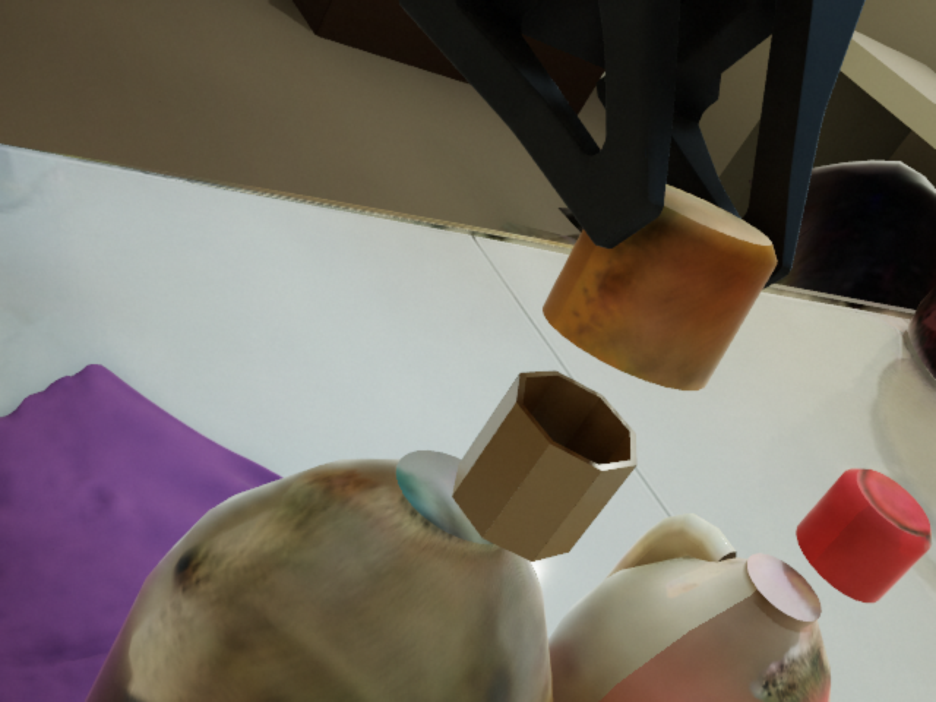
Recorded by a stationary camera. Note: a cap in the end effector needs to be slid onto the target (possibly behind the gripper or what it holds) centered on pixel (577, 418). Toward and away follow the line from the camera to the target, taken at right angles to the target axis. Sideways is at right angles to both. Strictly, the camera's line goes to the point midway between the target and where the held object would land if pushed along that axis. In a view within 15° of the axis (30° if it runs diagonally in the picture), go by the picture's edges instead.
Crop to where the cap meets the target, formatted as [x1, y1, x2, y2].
[430, 220, 830, 620]
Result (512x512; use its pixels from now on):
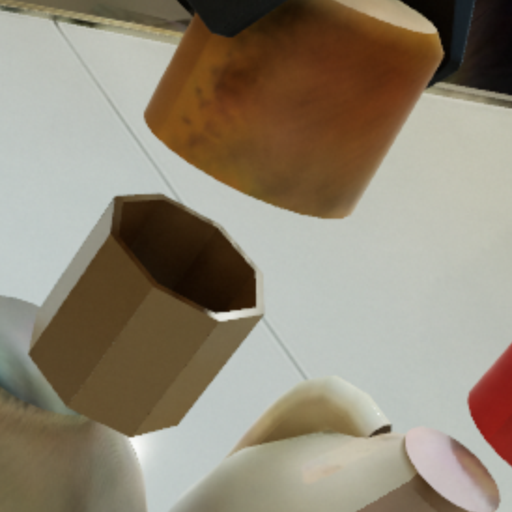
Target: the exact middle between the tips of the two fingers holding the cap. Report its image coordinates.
[340, 54]
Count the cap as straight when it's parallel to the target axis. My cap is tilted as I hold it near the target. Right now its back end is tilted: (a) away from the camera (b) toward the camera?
a
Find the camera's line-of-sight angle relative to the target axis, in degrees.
62
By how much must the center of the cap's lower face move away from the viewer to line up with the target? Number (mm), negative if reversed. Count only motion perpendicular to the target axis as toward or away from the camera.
-3
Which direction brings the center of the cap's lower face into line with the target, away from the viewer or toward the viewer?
toward
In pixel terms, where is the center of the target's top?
[188, 254]
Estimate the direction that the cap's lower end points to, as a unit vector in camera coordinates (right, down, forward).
[-0.38, 0.86, 0.33]
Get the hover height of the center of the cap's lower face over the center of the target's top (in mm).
17
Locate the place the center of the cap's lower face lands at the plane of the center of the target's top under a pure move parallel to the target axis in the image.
[189, 241]
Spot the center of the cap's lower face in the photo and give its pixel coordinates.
[248, 159]
